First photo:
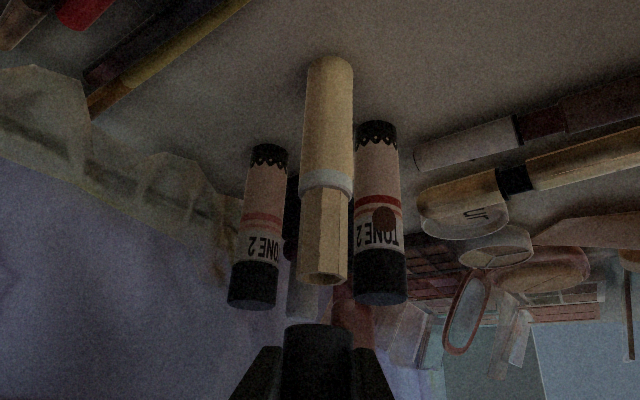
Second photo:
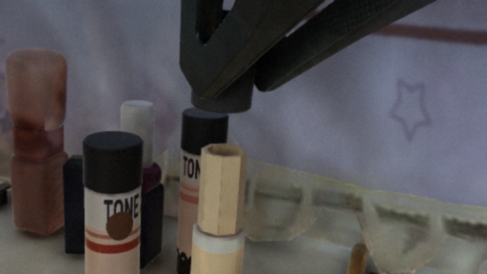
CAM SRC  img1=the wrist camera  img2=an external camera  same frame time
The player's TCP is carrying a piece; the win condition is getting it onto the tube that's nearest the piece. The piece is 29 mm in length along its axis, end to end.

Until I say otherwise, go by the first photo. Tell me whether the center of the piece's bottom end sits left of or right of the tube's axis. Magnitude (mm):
Left, 0.1 mm
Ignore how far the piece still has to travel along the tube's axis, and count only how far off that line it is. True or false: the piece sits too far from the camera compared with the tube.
True
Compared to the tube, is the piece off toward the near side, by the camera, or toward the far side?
Toward the far side, 3.6 mm.
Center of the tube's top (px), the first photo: (321, 279)
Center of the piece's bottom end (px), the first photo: (319, 330)
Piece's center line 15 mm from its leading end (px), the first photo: (315, 392)
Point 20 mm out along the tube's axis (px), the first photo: (318, 356)
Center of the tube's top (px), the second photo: (224, 150)
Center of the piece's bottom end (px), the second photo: (220, 106)
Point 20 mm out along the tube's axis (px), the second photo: (229, 85)
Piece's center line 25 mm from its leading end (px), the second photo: (227, 22)
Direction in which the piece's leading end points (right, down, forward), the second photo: [-0.09, 0.95, 0.29]
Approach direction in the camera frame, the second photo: [-0.08, 0.95, 0.29]
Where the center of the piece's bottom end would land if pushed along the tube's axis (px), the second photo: (218, 146)
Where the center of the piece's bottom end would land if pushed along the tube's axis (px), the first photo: (321, 283)
